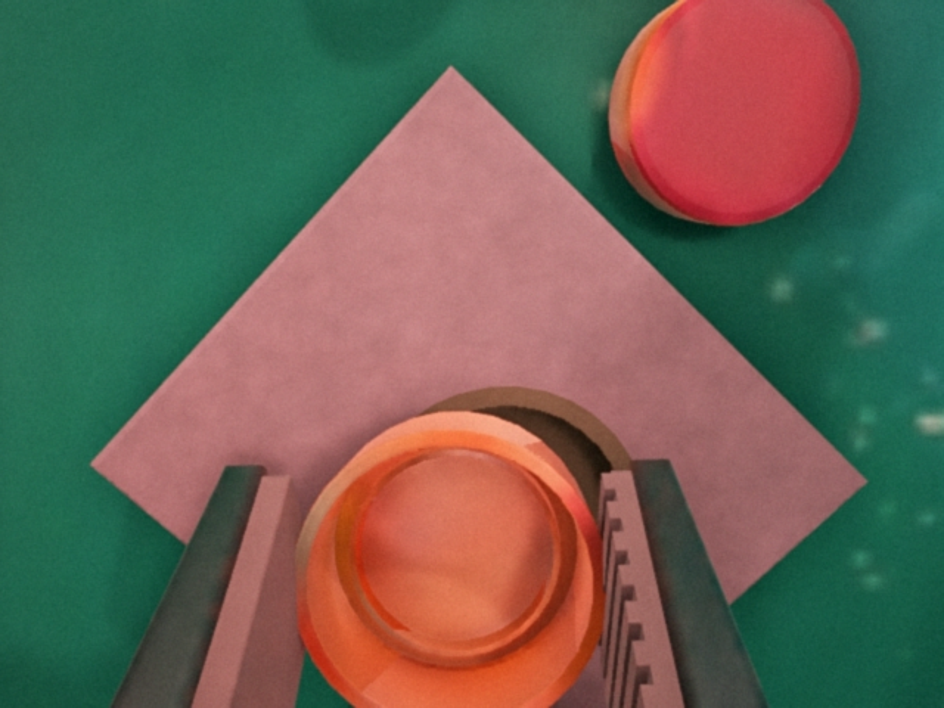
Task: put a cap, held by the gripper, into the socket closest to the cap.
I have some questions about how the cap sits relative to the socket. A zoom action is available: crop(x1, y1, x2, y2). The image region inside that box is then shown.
crop(140, 128, 720, 708)
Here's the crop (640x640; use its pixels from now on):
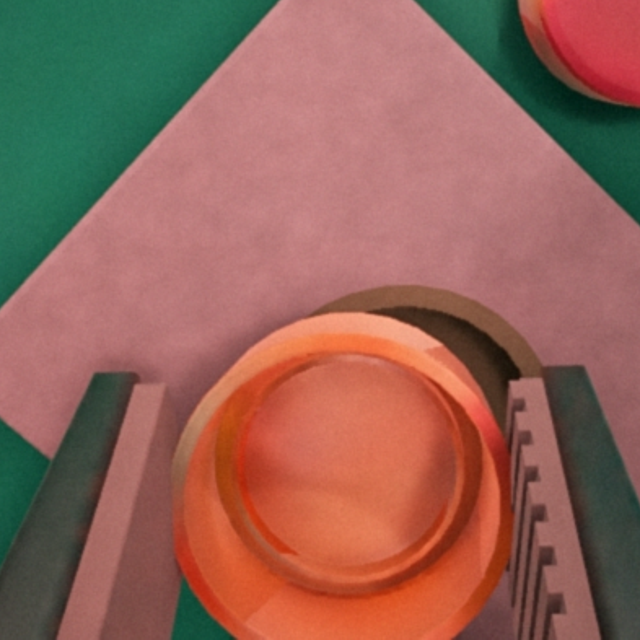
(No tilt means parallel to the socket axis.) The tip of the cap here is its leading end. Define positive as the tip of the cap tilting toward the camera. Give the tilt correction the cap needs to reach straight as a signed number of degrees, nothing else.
9
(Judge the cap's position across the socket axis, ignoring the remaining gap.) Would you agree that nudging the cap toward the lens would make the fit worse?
Yes
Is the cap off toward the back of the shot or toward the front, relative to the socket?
Toward the front
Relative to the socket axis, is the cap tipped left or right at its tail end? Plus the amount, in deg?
0 degrees
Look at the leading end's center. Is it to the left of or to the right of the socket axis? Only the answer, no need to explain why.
left
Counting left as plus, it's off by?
6 mm
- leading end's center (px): x=348, y=459
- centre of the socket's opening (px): x=400, y=436
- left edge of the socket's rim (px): x=264, y=438
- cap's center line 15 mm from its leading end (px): x=346, y=504
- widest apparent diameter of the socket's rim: 272 px
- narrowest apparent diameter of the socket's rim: 252 px
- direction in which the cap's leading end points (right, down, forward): [0.00, -0.06, 1.00]
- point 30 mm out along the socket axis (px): x=410, y=566
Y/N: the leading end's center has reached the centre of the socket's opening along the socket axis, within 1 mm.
no
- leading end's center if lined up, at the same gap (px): x=404, y=492
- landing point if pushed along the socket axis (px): x=351, y=407
